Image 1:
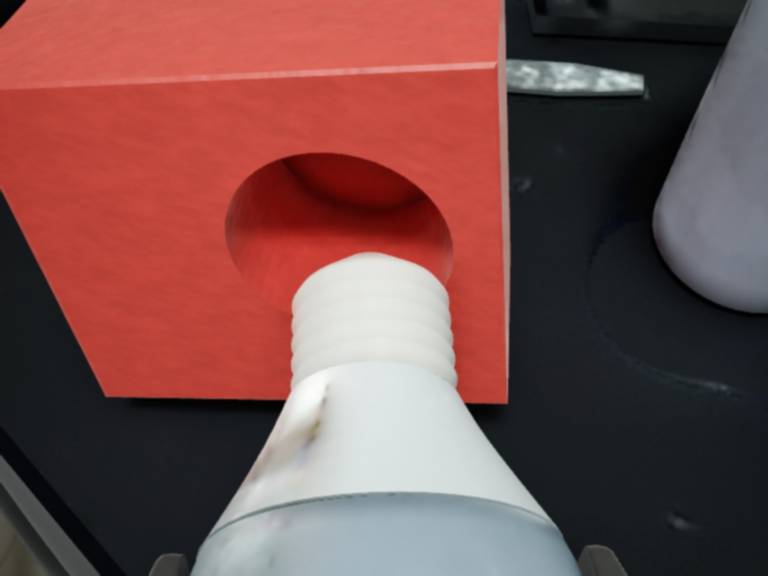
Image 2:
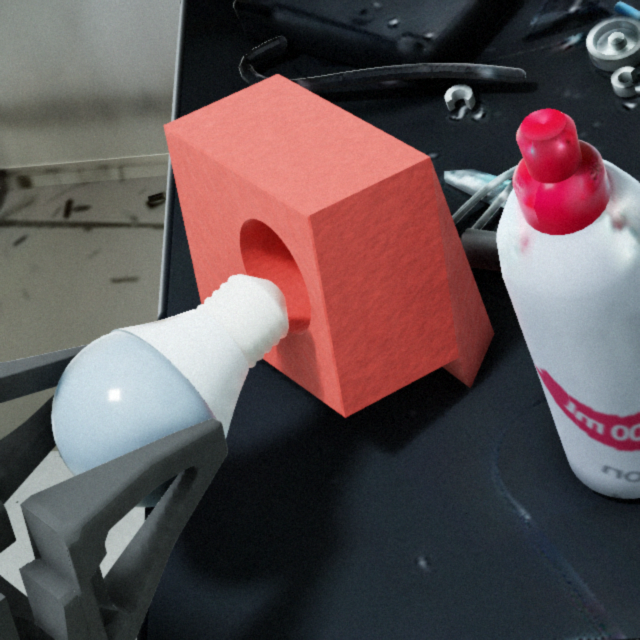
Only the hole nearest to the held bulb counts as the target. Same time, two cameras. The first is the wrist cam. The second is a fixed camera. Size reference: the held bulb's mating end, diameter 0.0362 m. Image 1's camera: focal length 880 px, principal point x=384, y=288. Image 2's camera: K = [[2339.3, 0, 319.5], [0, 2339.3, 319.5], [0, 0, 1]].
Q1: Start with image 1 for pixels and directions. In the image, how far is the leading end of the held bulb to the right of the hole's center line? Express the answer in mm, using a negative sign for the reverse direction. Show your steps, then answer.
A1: Leading end at x=369, y=269, hole at x=337, y=249
Gap along the axis ≈ 4.4 mm
Pushed straight in, it lands at x=372, y=252
Its miss has a component of 34.5 px right
Scale that way ≈ 5.76 px/mm
Offset = 34.5 / 5.76 = 6.0 mm
Final answer: +6.0
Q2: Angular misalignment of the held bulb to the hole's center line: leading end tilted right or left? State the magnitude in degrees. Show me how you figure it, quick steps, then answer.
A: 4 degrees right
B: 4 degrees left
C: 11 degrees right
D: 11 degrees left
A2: Leading end at x=369, y=269
50 mm back along its center line: x=382, y=564
If it were straight, that would be at x=319, y=528
The difference has a component of 72.1 px right
At about 7.47 px/mm, that's 72.1 / 7.47 = 9.7 mm
Its tail end leans asin(9.7 / 50) = 11° that way, so its leading end points left
Final answer: D
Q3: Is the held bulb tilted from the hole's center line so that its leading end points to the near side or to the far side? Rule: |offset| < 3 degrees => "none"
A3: near side
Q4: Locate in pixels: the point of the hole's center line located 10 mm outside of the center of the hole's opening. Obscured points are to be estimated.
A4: x=328, y=288
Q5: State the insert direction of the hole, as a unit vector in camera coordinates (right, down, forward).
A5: [0.12, -0.68, 0.72]
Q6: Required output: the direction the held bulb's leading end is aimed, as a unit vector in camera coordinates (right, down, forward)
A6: [-0.05, -0.83, 0.56]
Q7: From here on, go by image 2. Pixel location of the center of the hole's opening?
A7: x=274, y=276
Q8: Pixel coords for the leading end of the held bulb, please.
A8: x=274, y=291
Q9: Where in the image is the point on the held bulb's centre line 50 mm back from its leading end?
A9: x=164, y=393
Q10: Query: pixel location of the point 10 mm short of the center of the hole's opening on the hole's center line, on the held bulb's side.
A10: x=248, y=289
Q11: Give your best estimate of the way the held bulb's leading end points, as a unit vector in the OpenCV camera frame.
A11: [0.68, -0.64, 0.37]
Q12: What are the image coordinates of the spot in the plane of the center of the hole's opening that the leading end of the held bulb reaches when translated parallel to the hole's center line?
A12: x=285, y=286
